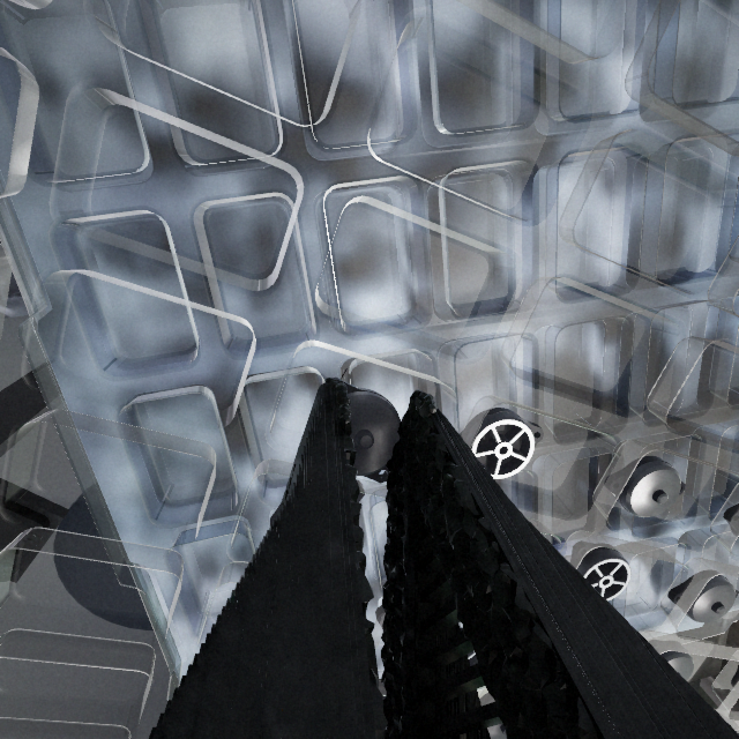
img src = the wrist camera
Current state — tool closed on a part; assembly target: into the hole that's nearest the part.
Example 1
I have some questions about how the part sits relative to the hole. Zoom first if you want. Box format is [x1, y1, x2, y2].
[100, 210, 460, 570]
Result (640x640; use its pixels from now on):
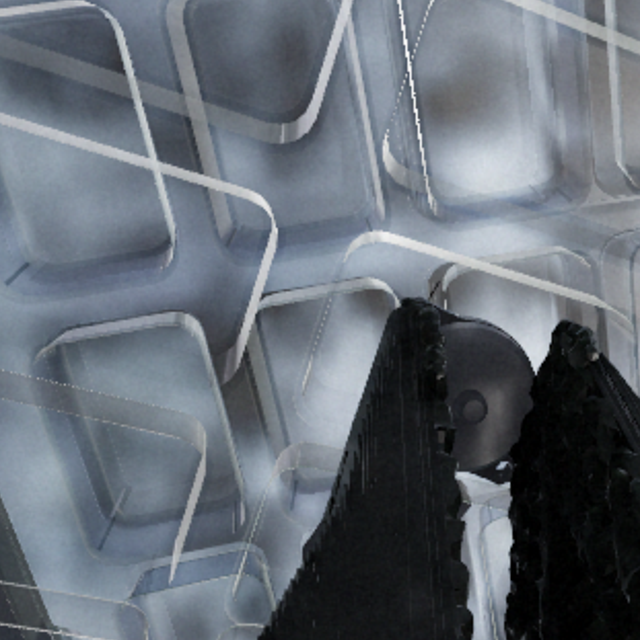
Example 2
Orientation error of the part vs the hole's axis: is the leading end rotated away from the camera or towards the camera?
away
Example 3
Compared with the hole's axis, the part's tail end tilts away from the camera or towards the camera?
towards
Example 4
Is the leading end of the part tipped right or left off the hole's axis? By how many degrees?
left, 6 deg
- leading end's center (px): (458, 389)
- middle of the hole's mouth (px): (474, 369)
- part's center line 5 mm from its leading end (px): (466, 400)
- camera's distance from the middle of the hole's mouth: 11.0 cm
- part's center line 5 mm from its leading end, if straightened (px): (464, 407)
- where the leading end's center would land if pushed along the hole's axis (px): (453, 374)
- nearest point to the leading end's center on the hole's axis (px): (480, 384)
